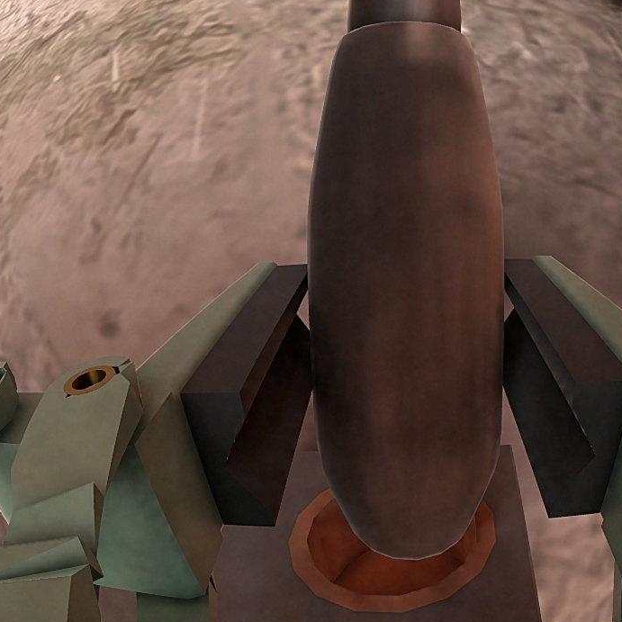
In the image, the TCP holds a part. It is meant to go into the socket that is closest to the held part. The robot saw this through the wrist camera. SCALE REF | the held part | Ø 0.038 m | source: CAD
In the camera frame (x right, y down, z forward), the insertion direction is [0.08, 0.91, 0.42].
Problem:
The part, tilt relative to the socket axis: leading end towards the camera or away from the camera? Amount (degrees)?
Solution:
1 degree away
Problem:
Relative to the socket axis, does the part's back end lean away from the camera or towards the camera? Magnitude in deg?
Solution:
1 degree towards
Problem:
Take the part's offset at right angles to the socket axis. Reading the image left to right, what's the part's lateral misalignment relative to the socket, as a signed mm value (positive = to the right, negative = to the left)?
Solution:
+5.0 mm
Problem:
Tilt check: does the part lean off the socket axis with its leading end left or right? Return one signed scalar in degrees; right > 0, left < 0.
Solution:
-4
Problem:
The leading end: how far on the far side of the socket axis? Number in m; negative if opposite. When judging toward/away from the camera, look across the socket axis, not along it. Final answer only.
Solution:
-0.0009
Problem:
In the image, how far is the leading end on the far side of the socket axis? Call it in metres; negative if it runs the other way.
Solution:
-0.0009
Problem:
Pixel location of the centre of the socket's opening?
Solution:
x=390, y=529
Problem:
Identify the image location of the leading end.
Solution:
x=410, y=521
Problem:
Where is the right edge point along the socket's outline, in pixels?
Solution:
x=475, y=516
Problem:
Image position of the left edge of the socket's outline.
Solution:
x=306, y=539
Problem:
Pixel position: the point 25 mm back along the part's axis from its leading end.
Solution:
x=408, y=436
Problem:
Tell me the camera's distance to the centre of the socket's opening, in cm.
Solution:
12.0 cm
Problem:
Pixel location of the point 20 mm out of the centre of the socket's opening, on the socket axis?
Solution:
x=380, y=465
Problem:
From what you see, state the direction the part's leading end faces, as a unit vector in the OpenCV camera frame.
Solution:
[0.00, 0.90, 0.43]
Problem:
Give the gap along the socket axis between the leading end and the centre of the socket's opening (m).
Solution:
0.0027
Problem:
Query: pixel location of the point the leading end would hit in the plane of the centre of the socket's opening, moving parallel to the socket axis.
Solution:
x=411, y=529
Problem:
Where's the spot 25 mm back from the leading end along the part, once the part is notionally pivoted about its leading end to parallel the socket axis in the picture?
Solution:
x=399, y=435
